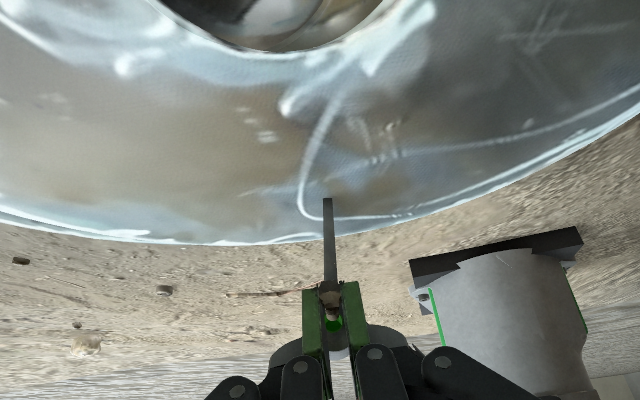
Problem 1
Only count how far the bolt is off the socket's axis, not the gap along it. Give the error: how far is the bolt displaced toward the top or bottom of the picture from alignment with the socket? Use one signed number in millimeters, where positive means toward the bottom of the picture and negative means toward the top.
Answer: -2.4 mm
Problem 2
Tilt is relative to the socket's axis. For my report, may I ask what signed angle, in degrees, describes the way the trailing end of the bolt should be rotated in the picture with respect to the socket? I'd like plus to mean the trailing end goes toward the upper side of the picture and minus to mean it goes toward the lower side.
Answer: -8.2°
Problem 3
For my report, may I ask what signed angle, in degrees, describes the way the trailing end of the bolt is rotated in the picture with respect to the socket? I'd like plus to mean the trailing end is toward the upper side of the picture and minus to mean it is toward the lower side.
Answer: +8.2°
